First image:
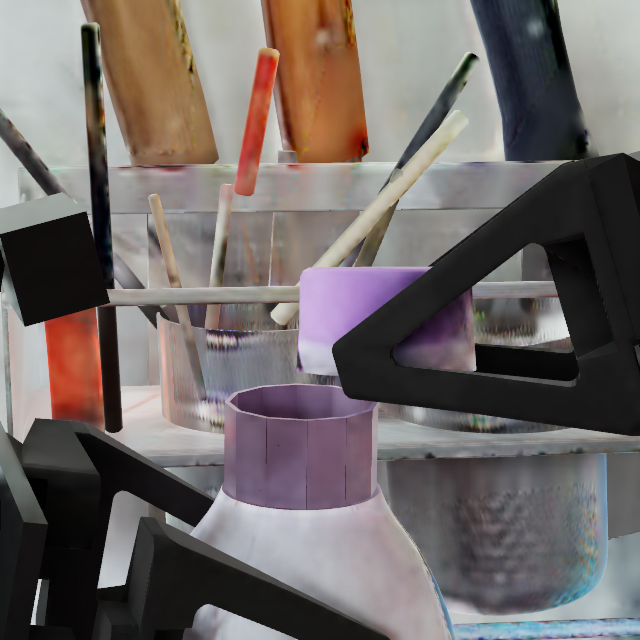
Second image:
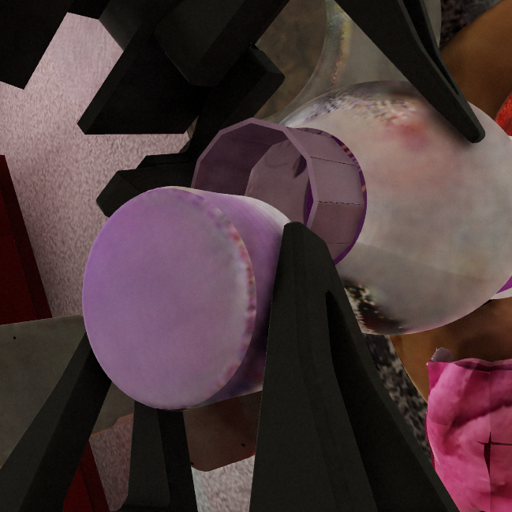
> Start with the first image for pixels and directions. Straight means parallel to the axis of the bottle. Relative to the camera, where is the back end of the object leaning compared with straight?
Away from the camera
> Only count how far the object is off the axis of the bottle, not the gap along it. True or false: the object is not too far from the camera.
True
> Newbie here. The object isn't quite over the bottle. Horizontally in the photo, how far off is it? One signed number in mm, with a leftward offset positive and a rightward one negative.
-23.0 mm
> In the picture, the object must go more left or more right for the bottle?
More left
